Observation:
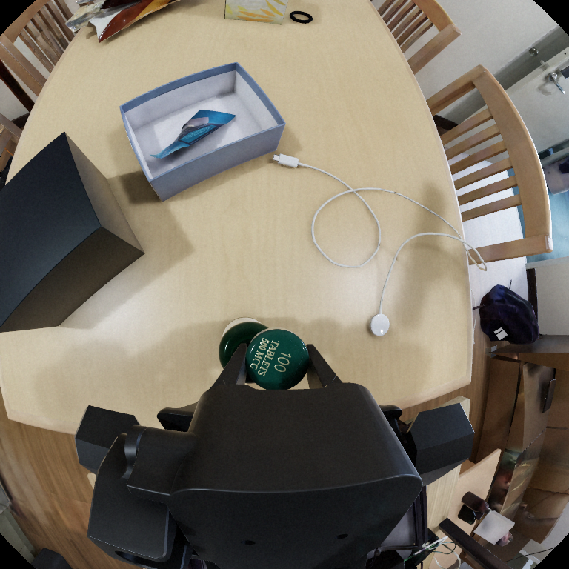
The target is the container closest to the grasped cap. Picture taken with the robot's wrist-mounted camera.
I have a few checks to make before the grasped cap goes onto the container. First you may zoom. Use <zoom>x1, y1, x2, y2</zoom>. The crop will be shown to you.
<zoom>200, 280, 330, 410</zoom>
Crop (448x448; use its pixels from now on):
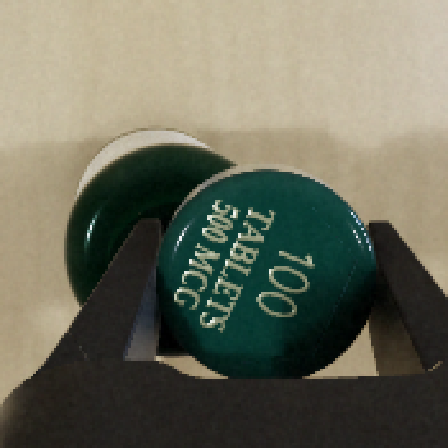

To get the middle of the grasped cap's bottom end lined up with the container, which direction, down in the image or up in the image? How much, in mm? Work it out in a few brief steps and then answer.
Leading end at (263, 261), container at (183, 276)
Gap along the axis ≈ 6.4 mm
Pushed straight on, it lands at (258, 255)
Its miss has a component of 19.0 px up in the image
Scale that way ≈ 4.8 px/mm
Offset = 19.0 / 4.8 = 4.0 mm
Answer: Down, 4.0 mm

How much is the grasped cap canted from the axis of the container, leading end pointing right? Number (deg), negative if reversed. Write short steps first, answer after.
Leading end at (263, 261)
10 mm back along its center line: (265, 272)
If it were straight, that would be at (272, 272)
The difference has a component of 7.3 px left
At about 5.33 px/mm, that's 7.3 / 5.33 = 1.4 mm
Its tail end leans asin(1.4 / 10) = 8° that way, so its leading end points right
Answer: 8

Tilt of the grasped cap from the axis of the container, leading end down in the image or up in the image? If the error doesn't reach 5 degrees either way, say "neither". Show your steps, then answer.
Leading end at (263, 261)
10 mm back along its center line: (265, 272)
If it were straight, that would be at (272, 272)
The difference has a component of 0.3 px down in the image
At about 5.23 px/mm, that's 0.3 / 5.23 = 0.1 mm
Its tail end leans asin(0.1 / 10) = 1° that way, so its leading end points up in the image
Answer: neither
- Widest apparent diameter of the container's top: 154 px
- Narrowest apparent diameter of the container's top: 148 px
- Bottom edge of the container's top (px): (184, 350)
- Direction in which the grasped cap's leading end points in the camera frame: [-0.07, 0.07, 1.00]
